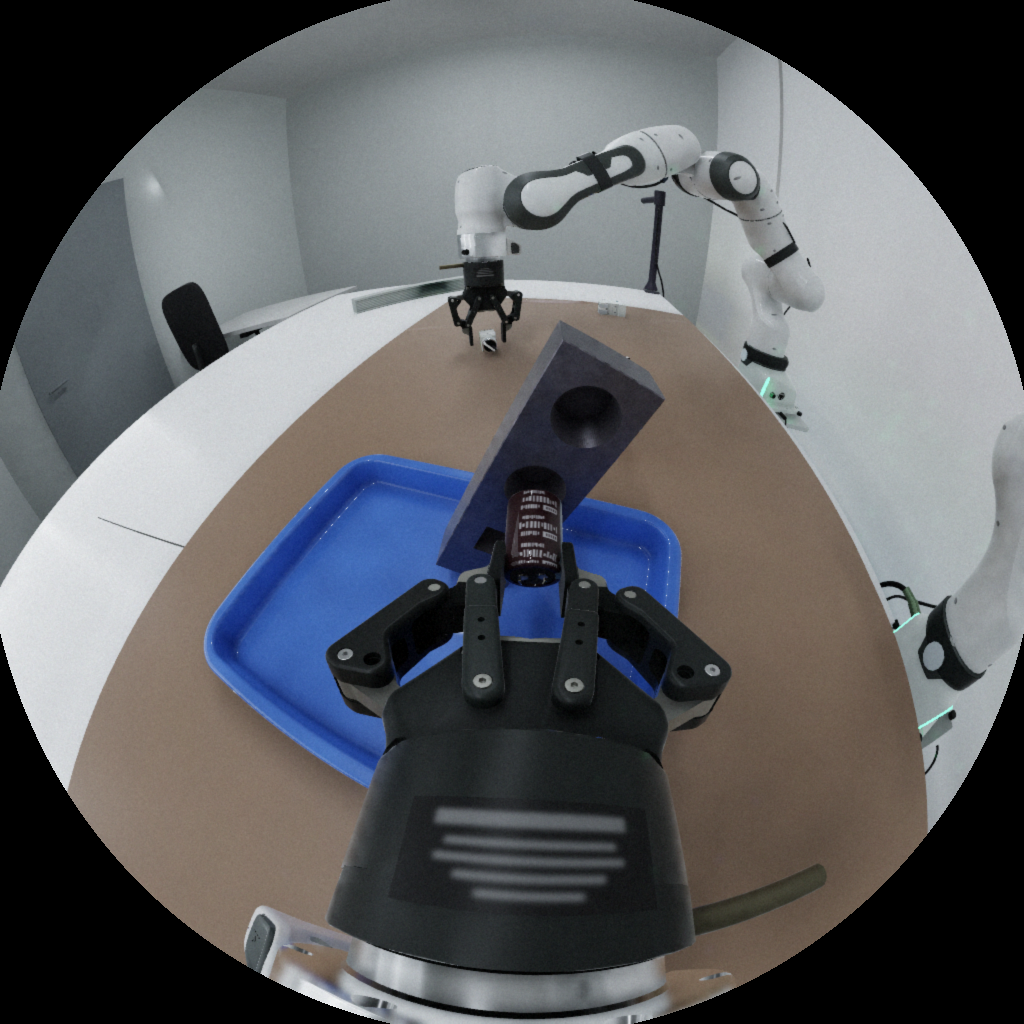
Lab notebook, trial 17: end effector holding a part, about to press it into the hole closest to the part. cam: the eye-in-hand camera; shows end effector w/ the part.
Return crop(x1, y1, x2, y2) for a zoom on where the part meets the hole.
crop(450, 420, 660, 630)
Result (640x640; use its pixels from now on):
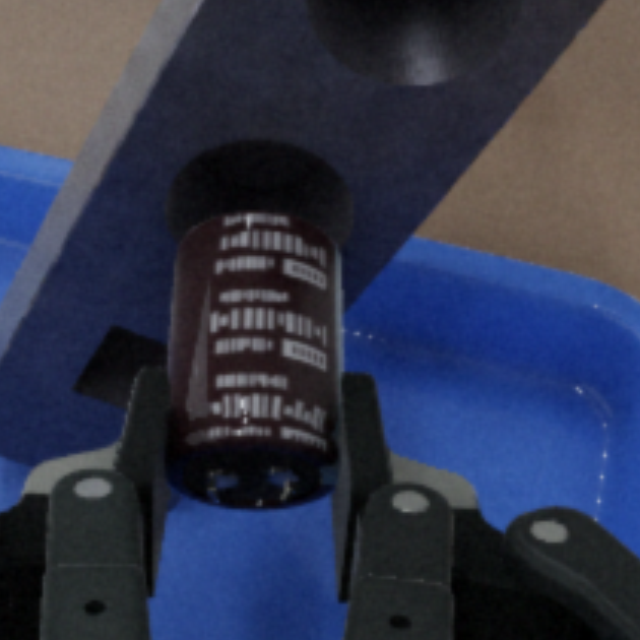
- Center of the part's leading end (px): [258, 256]
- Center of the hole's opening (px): [259, 215]
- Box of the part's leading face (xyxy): [177, 206, 340, 300]
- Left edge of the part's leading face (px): [176, 253]
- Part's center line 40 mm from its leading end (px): [252, 457]
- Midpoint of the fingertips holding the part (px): [254, 416]
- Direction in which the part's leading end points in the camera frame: [0.06, -0.83, 0.55]
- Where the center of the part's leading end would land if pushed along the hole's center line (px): [259, 232]
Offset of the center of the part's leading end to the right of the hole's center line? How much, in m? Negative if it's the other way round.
0.0001
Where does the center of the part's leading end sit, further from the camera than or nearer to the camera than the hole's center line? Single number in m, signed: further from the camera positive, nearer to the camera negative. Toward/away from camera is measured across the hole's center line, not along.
0.0043
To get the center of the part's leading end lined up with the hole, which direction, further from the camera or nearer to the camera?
Nearer
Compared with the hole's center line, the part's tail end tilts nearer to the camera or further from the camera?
Further
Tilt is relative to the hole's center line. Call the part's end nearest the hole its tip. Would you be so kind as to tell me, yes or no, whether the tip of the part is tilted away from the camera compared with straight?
No
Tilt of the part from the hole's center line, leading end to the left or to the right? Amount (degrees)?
Left, 1°
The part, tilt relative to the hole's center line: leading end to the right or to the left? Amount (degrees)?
Left, 1°
